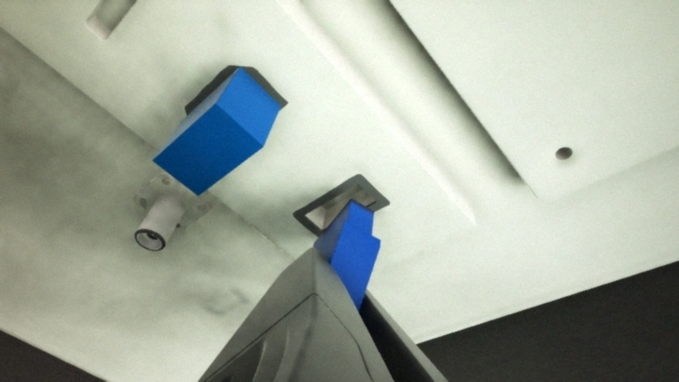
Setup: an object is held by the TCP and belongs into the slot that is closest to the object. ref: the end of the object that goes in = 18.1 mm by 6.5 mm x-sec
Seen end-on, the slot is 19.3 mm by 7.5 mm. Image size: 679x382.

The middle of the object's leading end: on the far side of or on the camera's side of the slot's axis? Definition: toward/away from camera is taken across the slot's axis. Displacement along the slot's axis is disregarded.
Camera's side
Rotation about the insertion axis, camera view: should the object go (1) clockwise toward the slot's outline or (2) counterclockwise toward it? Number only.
1
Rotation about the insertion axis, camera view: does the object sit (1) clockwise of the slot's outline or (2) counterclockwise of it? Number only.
2
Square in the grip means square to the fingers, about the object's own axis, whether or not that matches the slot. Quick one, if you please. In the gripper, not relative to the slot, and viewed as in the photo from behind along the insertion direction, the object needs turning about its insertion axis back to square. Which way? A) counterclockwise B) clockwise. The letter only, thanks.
B
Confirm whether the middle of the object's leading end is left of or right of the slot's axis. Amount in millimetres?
1.7 mm right
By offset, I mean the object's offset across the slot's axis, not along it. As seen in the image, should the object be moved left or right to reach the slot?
Left
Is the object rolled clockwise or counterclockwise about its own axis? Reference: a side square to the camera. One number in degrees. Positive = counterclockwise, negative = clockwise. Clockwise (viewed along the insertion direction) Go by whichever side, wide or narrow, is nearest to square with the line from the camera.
-24
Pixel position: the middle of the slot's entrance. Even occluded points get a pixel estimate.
(339, 209)
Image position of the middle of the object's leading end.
(342, 227)
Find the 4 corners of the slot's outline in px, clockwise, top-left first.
(302, 215), (358, 183), (377, 202), (321, 232)
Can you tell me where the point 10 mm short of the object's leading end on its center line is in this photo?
(337, 257)
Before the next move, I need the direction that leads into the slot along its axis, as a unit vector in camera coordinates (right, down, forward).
[0.12, -0.65, 0.75]
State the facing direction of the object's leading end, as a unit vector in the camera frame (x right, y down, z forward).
[0.13, -0.60, 0.79]
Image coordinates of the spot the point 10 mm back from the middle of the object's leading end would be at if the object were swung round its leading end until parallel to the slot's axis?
(338, 259)
